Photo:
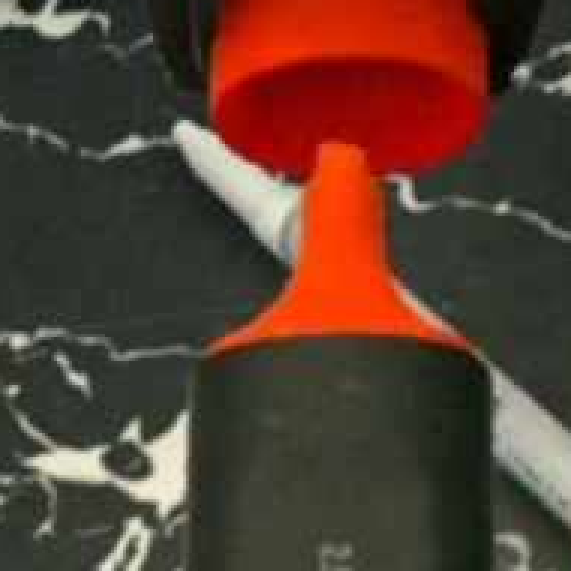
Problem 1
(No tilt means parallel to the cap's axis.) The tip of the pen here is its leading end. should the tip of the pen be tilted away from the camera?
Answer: yes
